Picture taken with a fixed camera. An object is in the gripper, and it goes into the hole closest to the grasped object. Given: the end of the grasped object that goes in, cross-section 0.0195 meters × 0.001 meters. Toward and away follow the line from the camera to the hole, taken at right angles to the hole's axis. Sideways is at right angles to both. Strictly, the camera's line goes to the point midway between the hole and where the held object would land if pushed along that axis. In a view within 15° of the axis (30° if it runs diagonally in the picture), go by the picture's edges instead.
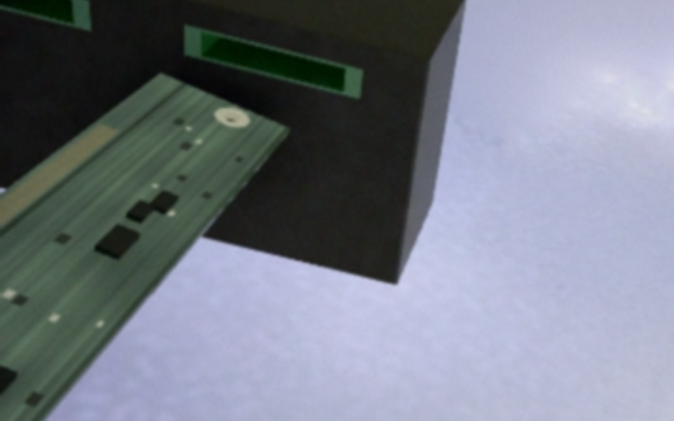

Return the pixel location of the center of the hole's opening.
(272,62)

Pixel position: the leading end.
(225,103)

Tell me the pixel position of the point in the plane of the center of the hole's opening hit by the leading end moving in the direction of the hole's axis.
(262,61)

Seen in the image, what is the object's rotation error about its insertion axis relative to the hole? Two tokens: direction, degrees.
clockwise 11.5

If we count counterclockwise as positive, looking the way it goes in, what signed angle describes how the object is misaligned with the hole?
-11.5°

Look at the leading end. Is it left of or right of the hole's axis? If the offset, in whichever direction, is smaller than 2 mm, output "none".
none

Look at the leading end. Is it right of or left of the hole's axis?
left

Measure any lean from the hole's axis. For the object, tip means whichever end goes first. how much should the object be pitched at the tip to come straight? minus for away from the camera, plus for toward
+6.9°

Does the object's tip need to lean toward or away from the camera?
It needs to lean toward the camera.

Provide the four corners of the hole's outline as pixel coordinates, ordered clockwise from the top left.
(200,31), (345,68), (343,92), (201,56)
